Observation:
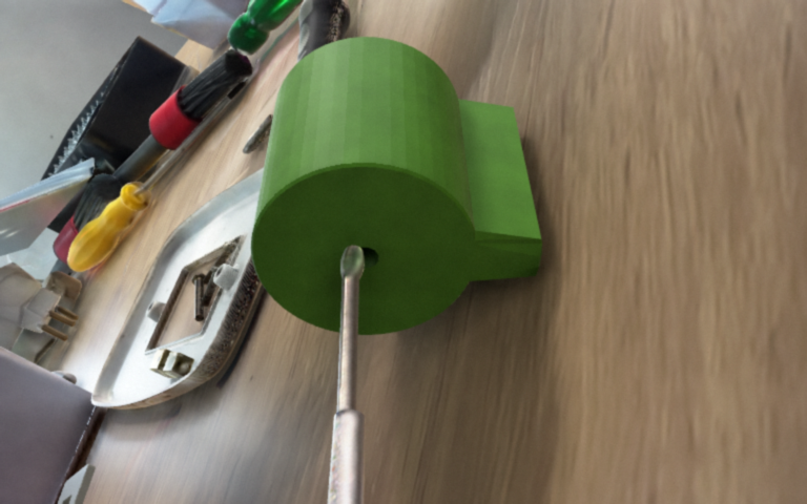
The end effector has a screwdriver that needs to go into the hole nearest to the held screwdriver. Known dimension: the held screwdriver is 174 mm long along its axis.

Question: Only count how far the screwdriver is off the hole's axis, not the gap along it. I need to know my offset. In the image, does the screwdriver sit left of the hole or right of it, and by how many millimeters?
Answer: Left of it, 2 mm
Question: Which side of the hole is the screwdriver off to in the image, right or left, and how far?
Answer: Left, 2 mm
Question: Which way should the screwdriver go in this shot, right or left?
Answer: It should go right.
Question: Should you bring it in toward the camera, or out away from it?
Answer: Out away from it
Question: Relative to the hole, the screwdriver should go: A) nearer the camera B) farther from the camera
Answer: B
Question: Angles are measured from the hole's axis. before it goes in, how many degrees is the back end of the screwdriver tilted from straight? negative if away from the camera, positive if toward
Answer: -8°
